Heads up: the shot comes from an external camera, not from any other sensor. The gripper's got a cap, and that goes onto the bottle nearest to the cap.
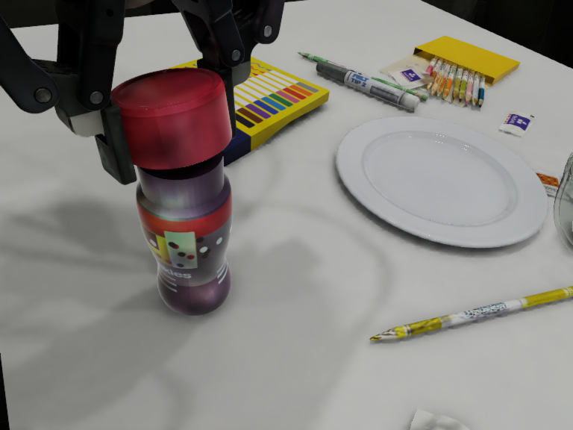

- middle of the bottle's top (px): (180,152)
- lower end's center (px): (179,141)
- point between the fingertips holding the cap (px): (174,155)
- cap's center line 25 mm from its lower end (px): (166,90)
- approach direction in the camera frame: [-0.08, 0.73, 0.68]
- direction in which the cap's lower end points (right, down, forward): [0.07, 0.79, 0.60]
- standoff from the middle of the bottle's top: 6 mm
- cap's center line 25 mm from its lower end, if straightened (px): (174,93)
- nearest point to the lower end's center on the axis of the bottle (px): (179,142)
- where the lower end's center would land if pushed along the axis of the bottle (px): (180,151)
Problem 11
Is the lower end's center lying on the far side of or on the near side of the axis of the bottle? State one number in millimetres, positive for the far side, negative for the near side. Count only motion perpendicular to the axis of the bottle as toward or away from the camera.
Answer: 1
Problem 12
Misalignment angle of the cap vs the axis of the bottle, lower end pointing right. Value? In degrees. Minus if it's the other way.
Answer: 7
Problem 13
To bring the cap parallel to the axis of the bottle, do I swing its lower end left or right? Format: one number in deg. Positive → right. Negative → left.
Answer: -7
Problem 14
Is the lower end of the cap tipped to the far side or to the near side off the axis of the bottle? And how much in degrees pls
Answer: near side, 8°
